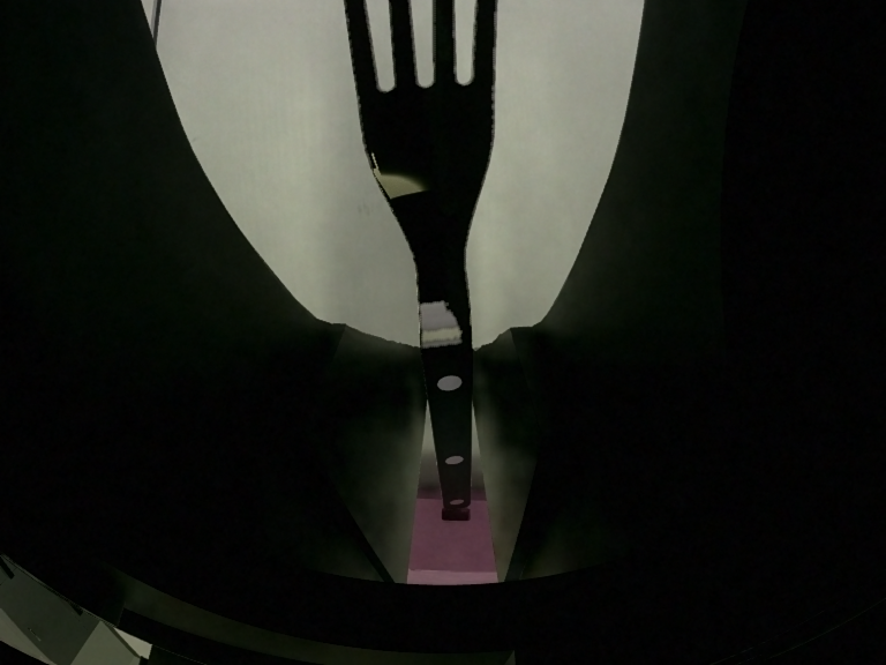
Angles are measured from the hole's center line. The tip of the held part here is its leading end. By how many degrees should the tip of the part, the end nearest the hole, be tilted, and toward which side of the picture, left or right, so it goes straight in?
3° to the left
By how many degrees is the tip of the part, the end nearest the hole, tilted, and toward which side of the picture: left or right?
3° to the right
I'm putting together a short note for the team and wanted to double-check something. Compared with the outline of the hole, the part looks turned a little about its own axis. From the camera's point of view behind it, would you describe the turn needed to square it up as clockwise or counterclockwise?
Clockwise
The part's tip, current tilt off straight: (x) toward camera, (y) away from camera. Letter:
y
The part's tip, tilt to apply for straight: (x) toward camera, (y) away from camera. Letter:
x
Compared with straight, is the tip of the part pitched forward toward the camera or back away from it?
The tip is pitched back away from the camera.
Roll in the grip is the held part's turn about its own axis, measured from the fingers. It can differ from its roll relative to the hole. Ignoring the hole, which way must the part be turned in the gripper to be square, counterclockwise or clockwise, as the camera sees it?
It must be turned clockwise in the gripper.
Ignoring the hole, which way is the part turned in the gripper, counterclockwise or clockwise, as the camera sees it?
It's turned counterclockwise in the gripper.
